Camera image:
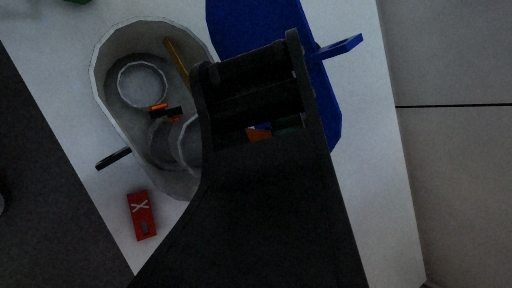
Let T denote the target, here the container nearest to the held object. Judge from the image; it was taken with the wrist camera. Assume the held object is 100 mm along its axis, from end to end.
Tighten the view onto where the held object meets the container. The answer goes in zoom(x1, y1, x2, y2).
zoom(140, 70, 290, 220)
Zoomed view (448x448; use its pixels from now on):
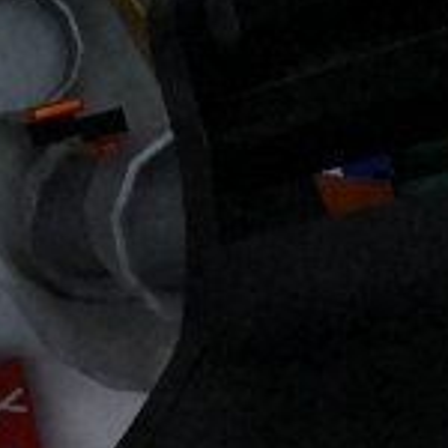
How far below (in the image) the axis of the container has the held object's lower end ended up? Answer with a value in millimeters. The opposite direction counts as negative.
-11
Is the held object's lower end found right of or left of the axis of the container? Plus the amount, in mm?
Right, 1 mm
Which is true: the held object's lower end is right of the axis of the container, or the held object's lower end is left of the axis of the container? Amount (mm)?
Right, 1 mm
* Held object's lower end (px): [178, 211]
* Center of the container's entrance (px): [116, 222]
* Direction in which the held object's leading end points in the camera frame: [-0.45, -0.09, 0.89]
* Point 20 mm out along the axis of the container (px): [128, 228]
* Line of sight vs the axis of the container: 13°
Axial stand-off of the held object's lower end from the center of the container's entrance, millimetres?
Can't tell exactly from nearly end-on: roughly 58 to 88 mm. A look from the side would settle it.
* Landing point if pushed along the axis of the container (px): [119, 190]
